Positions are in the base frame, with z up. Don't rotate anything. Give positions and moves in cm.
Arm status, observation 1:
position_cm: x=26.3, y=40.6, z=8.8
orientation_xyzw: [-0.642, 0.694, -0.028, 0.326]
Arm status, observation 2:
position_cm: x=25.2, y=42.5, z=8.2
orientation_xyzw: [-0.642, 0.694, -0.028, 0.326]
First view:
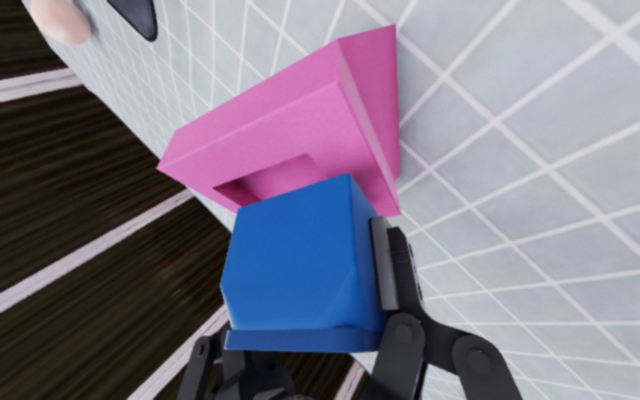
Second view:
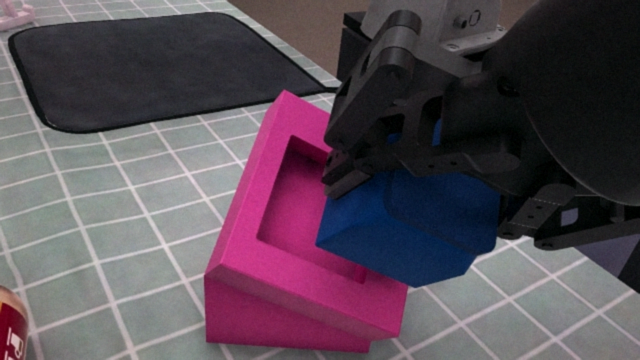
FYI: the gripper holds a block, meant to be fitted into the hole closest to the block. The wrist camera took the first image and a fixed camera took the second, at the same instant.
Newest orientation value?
[-0.642, 0.694, -0.028, 0.326]
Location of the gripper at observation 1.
x=26.3, y=40.6, z=8.8
